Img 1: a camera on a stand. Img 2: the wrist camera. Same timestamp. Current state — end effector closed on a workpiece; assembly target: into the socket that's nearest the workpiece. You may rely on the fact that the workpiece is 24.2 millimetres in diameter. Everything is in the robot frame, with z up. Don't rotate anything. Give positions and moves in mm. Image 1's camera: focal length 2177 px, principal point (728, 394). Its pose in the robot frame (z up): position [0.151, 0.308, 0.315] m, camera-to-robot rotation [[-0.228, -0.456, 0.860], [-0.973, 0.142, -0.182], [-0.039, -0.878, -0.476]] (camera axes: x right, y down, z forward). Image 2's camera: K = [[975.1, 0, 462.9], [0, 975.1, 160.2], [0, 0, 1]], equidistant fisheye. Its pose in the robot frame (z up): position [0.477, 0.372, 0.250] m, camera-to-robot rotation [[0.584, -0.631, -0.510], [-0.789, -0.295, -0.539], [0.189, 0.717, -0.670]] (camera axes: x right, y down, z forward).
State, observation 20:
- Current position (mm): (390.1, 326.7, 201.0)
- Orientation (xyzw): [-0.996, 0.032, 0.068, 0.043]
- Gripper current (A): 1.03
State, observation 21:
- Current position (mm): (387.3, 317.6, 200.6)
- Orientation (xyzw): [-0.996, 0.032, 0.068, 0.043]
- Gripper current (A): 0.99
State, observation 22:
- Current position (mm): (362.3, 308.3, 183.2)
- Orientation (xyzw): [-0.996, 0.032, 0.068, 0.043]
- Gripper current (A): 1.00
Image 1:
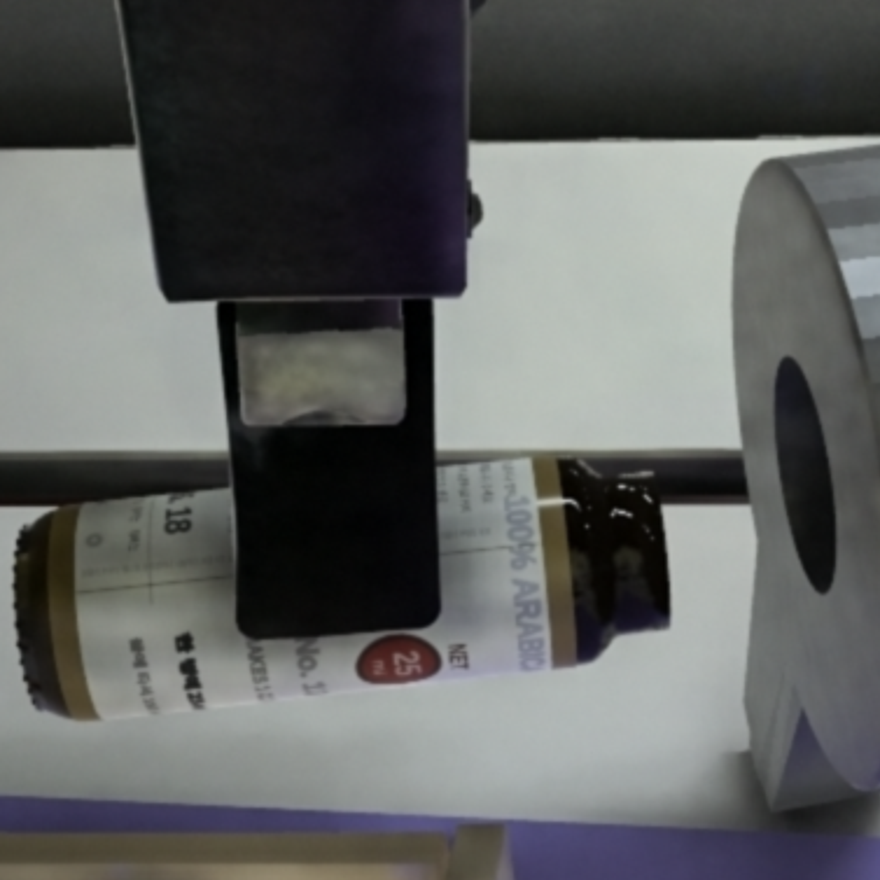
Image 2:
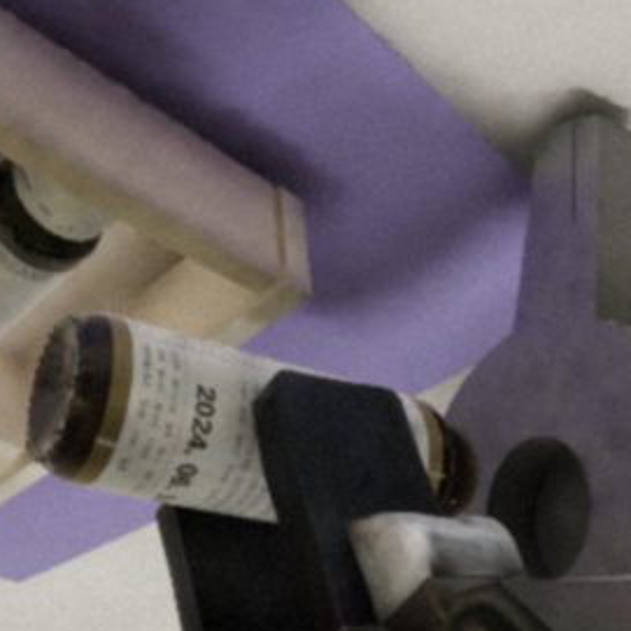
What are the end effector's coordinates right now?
(362.3, 308.3, 183.2)

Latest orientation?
[-0.996, 0.032, 0.068, 0.043]
